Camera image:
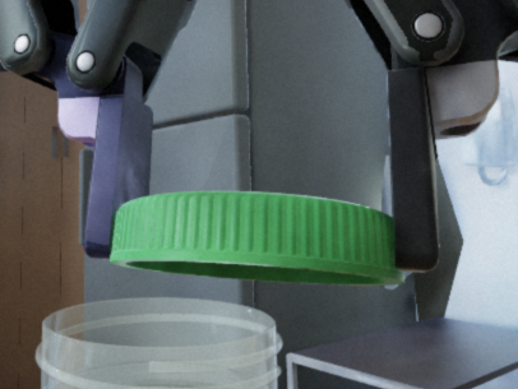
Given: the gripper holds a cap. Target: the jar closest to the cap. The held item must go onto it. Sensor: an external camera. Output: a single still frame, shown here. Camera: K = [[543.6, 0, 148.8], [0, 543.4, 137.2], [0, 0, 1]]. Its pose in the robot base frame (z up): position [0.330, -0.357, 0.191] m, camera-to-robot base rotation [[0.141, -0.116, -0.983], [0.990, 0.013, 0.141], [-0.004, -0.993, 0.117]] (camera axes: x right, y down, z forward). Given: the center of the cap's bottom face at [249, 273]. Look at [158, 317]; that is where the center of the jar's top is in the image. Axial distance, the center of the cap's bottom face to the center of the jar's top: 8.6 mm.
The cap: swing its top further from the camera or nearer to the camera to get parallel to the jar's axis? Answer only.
nearer

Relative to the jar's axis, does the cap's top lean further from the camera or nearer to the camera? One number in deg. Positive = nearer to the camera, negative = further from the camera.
-10

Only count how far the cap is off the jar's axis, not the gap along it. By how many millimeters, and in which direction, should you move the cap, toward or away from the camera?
3.0 mm toward the camera

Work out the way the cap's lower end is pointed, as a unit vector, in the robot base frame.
[0.16, -0.10, -0.98]

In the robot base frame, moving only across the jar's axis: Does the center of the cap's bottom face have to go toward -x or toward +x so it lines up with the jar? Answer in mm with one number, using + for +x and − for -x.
-1.6

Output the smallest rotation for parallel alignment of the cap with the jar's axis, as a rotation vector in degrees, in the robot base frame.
[6, 9, 0]

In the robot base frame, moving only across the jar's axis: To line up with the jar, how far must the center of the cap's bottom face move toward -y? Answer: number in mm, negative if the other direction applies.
19.3

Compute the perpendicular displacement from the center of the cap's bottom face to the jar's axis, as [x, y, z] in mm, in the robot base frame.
[-1.6, -19.3, 0.0]
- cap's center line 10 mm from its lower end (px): [250, 226]
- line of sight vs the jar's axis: 78°
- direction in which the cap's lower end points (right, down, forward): [-0.08, 0.96, -0.28]
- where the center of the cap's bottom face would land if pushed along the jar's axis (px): [250, 315]
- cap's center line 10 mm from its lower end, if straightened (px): [248, 226]
